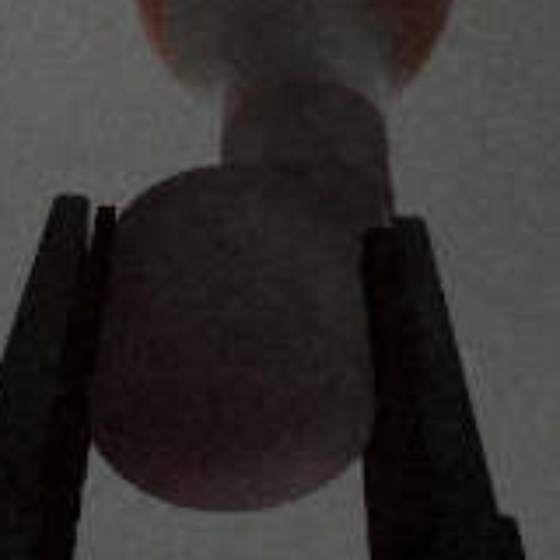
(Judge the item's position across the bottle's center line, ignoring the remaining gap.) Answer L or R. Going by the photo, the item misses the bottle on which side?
L
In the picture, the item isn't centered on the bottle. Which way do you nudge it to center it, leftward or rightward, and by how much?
Rightward, 10 mm
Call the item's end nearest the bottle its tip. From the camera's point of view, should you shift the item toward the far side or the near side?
The far side
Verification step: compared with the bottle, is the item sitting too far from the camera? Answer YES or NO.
NO
